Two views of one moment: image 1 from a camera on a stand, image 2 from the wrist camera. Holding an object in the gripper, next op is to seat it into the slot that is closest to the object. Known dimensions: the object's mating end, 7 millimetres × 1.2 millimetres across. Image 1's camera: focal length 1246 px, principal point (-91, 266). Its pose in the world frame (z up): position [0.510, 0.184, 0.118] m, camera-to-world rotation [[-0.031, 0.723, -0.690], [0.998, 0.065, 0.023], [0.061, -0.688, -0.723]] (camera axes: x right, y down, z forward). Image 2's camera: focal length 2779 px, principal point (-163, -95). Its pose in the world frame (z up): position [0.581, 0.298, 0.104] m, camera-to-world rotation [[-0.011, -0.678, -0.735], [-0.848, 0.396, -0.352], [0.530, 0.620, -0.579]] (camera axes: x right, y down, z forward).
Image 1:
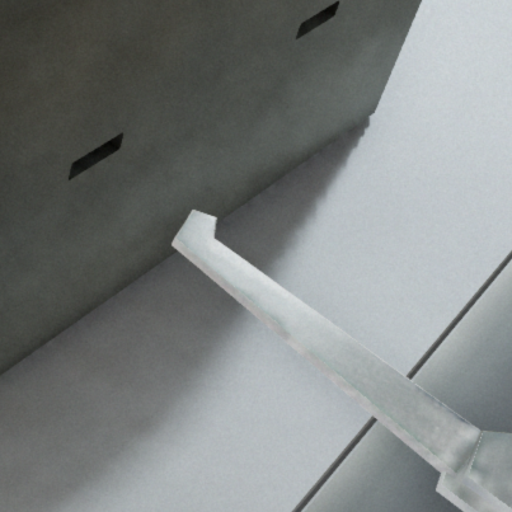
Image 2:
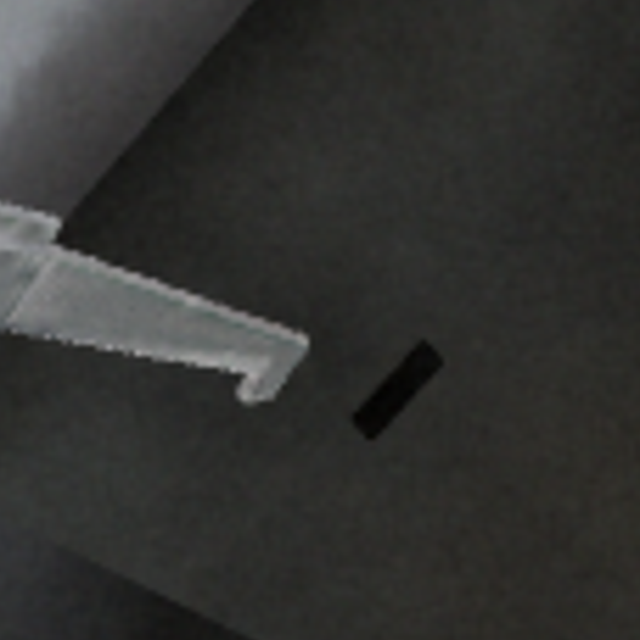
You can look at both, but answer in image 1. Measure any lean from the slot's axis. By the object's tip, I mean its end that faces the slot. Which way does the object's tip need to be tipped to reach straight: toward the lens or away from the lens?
Away from the lens, by 3°.

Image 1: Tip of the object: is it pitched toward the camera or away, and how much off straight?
Toward, 3°

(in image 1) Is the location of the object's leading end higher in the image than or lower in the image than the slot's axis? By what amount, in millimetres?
Lower, 0.6 mm

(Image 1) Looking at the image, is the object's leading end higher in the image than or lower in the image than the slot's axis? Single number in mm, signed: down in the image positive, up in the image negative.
0.6

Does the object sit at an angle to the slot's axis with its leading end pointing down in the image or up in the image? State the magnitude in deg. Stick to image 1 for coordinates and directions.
Up, 1°

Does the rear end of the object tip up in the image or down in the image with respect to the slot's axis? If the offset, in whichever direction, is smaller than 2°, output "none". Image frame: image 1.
none

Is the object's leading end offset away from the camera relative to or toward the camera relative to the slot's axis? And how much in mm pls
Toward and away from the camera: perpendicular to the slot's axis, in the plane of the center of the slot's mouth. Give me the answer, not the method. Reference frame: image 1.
Away, 3.1 mm
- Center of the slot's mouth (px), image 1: (96, 156)
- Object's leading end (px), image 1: (178, 221)
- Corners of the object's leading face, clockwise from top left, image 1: (163, 229), (197, 205), (194, 213), (160, 237)
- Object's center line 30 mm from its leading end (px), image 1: (425, 402)
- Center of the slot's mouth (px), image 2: (397, 390)
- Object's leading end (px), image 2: (290, 369)
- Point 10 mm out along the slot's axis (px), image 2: (334, 379)
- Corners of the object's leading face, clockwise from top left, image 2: (311, 334), (321, 346), (268, 404), (258, 392)
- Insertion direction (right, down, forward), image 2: [0.59, 0.22, 0.78]
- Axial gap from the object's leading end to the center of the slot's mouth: 10.8 mm
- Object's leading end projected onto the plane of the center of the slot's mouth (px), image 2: (358, 382)
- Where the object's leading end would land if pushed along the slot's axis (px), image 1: (103, 167)
